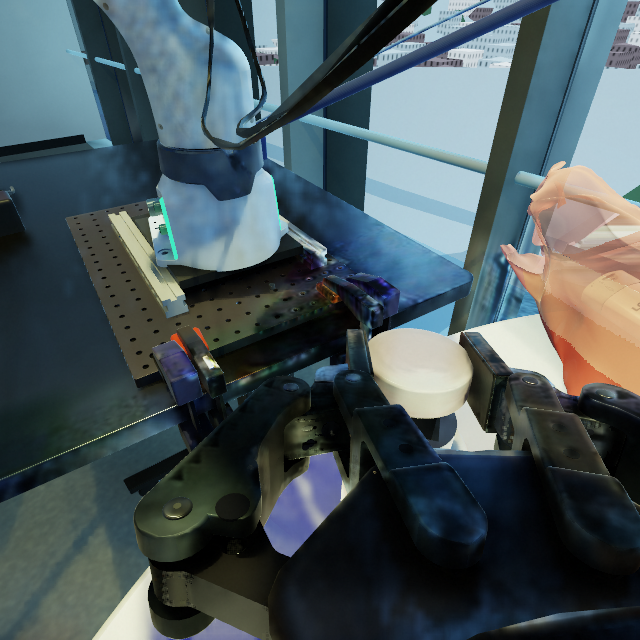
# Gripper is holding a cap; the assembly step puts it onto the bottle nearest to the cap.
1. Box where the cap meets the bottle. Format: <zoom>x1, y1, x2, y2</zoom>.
<zoom>310, 280, 520, 490</zoom>
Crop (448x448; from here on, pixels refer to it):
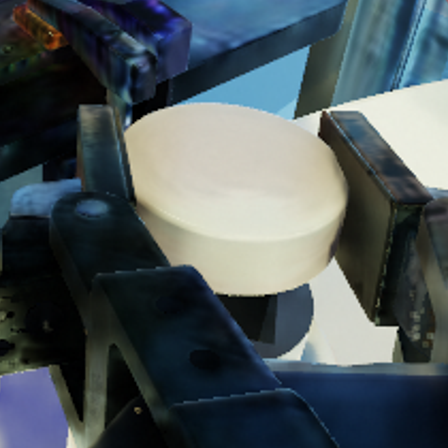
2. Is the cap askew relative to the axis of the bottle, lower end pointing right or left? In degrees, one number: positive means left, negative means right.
-1
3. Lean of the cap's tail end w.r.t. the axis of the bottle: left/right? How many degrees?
1 degree left
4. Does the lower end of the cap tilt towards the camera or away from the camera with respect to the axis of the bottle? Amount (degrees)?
6 degrees towards
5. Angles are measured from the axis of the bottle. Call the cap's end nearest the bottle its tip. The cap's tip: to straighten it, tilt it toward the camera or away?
Away, by 6°.
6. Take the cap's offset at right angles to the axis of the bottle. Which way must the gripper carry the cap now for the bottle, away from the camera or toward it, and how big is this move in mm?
Away from the camera, 4 mm.
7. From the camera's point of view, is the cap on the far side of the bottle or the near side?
The near side
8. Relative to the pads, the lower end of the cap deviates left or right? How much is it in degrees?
1 degree left
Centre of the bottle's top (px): (222, 289)
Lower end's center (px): (220, 217)
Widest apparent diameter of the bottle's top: 184 px
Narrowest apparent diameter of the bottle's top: 133 px
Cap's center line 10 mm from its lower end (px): (228, 172)
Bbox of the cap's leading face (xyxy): [109, 153, 337, 298]
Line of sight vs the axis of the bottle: 41 degrees
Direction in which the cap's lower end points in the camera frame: [-0.02, 0.86, 0.51]
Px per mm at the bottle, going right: 5.3
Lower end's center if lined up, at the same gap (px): (240, 207)
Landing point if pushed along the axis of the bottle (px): (204, 300)
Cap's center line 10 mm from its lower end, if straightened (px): (229, 176)
